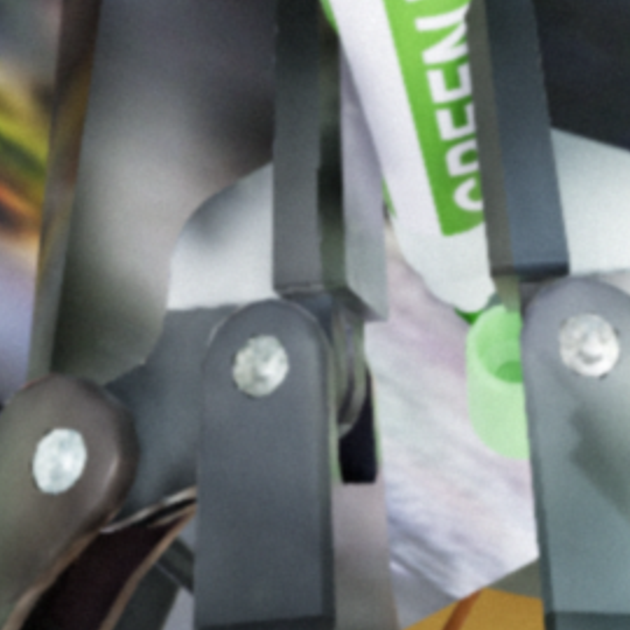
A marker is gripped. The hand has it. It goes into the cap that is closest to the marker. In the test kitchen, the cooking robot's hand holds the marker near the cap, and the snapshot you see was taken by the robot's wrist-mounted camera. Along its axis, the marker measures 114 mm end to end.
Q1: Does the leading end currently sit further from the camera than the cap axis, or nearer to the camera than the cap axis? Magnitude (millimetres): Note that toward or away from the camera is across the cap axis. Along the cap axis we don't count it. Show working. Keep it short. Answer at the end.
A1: Leading end at (471, 312), cap at (514, 346)
Gap along the axis ≈ 15.5 mm
Pushed straight in, it lands at (475, 362)
Its miss has a component of 15.0 px nearer to the camera
Scale that way ≈ 5.44 px/mm
Offset = 15.0 / 5.44 = 2.8 mm
Answer: 2.8 mm nearer
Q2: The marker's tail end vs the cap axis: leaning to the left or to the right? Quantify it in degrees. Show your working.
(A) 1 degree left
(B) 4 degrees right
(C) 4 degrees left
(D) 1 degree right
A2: Leading end at (471, 312)
50 mm back along its center line: (421, 105)
If it were straight, that would be at (451, 94)
The difference has a component of 29.7 px to the left
At about 7.79 px/mm, that's 29.7 / 7.79 = 3.8 mm
Its tail end leans asin(3.8 / 50) = 4° that way, so its leading end points to the right
Answer: C
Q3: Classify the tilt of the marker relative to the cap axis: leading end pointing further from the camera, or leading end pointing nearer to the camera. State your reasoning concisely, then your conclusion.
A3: If it were straight, the marker would be seen about 32° from end-on
It's seen about 30° from end-on
Its tail end leans 32 - 30 = 2° nearer to the camera, so its leading end points further from the camera
Answer: Further
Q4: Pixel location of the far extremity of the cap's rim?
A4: (511, 311)
